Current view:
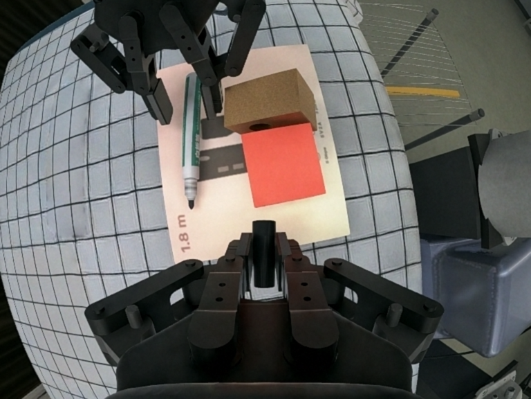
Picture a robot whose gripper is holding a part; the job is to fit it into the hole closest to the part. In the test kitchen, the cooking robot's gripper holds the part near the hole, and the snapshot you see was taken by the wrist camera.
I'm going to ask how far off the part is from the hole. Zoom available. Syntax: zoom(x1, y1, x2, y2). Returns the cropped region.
zoom(130, 80, 390, 340)
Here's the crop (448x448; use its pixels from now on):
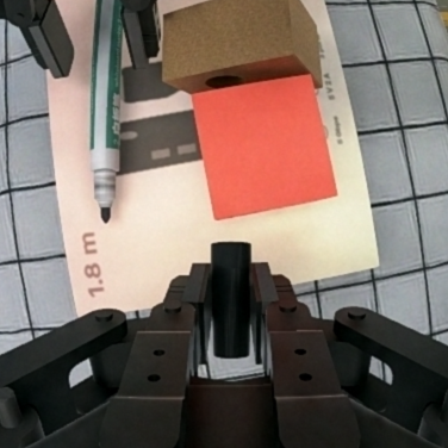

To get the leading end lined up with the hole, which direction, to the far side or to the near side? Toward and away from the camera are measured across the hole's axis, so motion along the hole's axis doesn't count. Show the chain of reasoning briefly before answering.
Leading end at (231, 243), hole at (225, 82)
Gap along the axis ≈ 67.9 mm
Pushed straight in, it lands at (224, 74)
Its miss has a component of 7.7 px to the near side
Scale that way ≈ 0.8 px/mm
Offset = 7.7 / 0.8 = 9.6 mm
Final answer: Far side

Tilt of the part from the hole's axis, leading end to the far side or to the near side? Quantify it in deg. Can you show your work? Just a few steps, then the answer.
If it were straight, the part would be seen about 93° from end-on
It's seen about 83° from end-on
Its rear end leans 93 - 83 = 10° to the near side, so its leading end points to the far side
Final answer: 10 degrees to the far side

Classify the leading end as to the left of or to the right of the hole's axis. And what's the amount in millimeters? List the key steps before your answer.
Leading end at (231, 243), hole at (225, 82)
Gap along the axis ≈ 67.9 mm
Pushed straight in, it lands at (224, 74)
Its miss has a component of 0.1 px left
Scale that way ≈ 2.4 px/mm
Offset = 0.1 / 2.4 = 0.0 mm
Final answer: 0.0 mm

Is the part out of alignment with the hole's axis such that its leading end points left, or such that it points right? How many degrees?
2 degrees right
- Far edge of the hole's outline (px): (225, 88)
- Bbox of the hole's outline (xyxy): [205, 75, 245, 88]
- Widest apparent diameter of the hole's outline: 40 px
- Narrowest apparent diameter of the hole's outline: 13 px
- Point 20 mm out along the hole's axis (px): (226, 127)
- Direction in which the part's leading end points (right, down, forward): [-0.01, -0.98, 0.21]
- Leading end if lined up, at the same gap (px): (231, 242)
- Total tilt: 10 degrees
